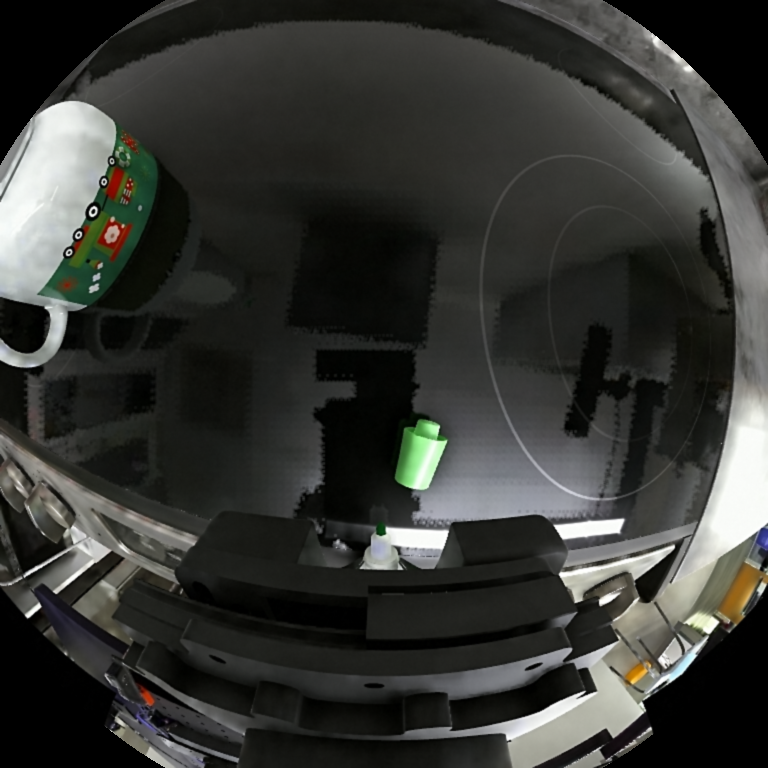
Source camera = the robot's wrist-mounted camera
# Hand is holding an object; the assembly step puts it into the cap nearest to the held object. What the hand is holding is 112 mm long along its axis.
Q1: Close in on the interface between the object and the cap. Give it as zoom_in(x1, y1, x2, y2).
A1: zoom_in(330, 450, 470, 590)
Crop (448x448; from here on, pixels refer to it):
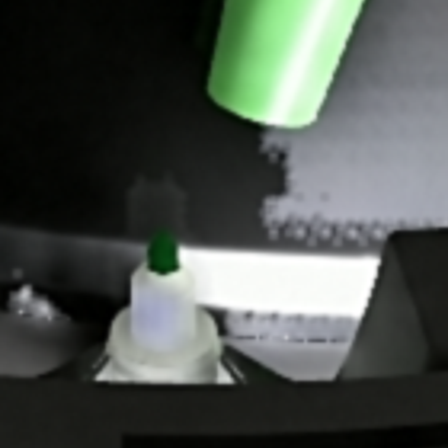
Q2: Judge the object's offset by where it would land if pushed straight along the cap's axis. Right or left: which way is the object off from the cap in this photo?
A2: It's off to the left.
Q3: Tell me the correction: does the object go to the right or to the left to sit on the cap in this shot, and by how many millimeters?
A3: To the right, 7.7 millimeters
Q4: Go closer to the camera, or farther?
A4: Farther.
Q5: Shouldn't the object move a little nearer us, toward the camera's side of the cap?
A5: No
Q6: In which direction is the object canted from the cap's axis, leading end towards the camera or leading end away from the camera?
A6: towards
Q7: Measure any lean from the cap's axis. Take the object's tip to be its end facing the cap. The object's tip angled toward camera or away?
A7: toward
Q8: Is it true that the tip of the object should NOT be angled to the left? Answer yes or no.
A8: yes
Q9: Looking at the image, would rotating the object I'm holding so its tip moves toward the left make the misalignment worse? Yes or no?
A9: Yes
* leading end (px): [162, 233]
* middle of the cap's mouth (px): [261, 101]
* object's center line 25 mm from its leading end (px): [164, 357]
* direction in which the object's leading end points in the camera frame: [0.00, -0.98, -0.20]
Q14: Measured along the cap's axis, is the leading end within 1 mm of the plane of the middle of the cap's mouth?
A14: no
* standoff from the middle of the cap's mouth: 20.4 mm
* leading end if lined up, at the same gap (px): [222, 225]
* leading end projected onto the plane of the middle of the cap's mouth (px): [201, 104]
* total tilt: 16°
